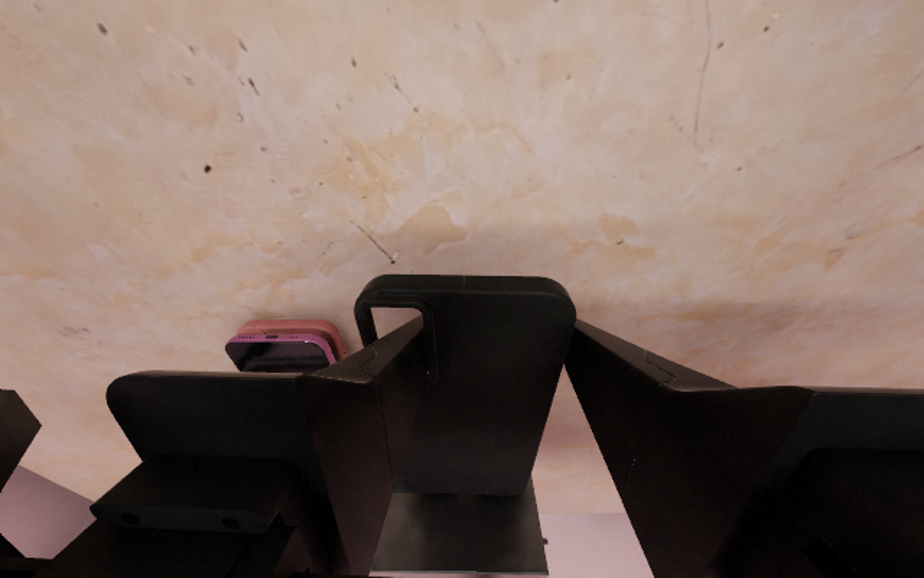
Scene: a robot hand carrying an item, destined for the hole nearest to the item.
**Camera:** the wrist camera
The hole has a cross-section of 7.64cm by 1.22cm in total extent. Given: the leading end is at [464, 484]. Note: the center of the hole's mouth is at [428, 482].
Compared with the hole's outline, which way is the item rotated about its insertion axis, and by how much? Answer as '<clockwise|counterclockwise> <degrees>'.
clockwise 1.7
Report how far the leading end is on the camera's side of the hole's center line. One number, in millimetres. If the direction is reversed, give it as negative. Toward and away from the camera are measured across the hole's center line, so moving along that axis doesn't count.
8.2
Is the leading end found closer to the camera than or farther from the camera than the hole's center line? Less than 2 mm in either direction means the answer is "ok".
closer
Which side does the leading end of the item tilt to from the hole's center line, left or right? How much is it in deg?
1.5° left
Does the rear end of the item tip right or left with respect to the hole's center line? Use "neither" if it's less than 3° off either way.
neither
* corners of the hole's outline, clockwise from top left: [373, 471], [487, 471], [488, 493], [367, 492]
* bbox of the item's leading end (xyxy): [414, 472, 514, 496]
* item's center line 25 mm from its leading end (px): [464, 465]
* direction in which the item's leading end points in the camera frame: [0.01, 0.83, 0.55]
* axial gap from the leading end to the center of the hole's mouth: 5.0 mm
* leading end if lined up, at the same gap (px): [428, 478]
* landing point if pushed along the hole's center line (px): [464, 487]
